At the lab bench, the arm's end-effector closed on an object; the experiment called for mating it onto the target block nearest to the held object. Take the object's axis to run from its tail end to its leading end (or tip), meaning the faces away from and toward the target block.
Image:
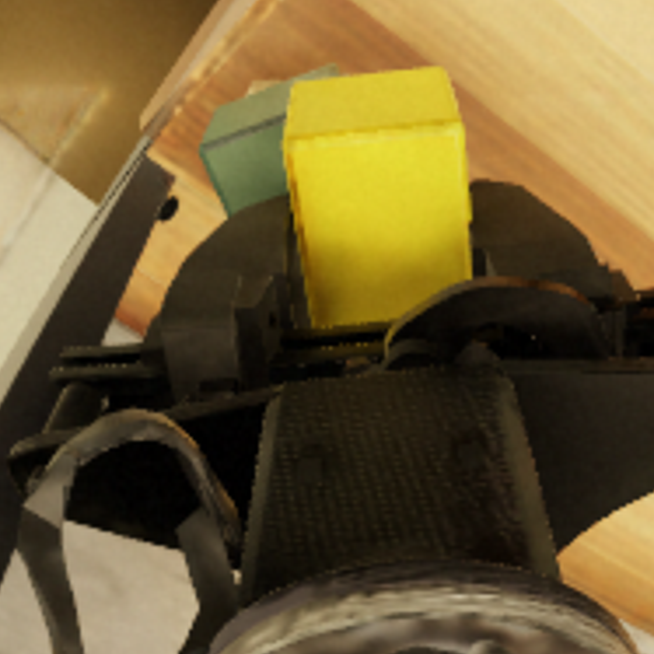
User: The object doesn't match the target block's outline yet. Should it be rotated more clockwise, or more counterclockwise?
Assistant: It should be rotated more counterclockwise.
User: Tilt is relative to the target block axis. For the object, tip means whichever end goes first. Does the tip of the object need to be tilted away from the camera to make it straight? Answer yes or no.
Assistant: yes
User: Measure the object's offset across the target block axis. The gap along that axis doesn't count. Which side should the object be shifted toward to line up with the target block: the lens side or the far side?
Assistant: the lens side
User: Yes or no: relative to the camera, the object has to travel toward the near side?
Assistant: Yes
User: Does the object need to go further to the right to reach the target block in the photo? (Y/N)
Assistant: N
